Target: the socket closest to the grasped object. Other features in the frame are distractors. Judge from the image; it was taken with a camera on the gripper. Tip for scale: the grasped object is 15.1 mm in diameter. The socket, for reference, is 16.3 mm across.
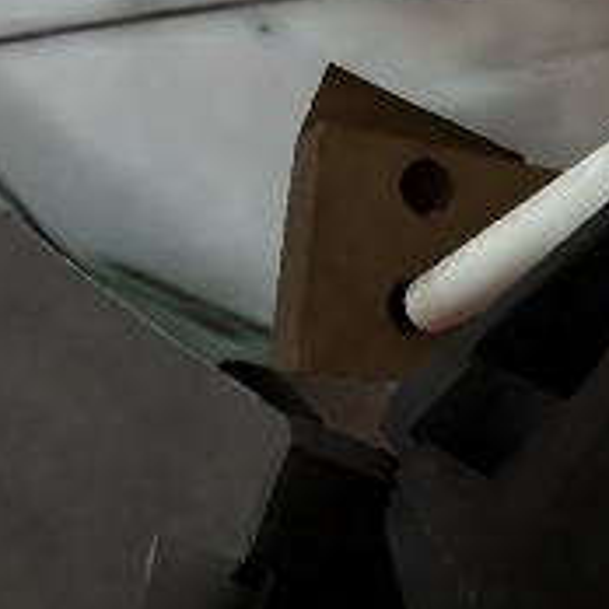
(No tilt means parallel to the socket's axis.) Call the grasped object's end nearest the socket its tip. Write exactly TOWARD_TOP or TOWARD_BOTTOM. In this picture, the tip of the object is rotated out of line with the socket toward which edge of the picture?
TOWARD_BOTTOM

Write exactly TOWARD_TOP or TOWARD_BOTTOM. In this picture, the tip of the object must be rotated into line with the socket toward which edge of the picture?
TOWARD_TOP

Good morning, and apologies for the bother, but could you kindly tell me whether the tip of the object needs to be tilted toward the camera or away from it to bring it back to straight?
Toward

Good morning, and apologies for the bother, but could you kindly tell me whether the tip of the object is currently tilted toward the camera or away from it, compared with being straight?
Away

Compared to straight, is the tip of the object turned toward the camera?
No
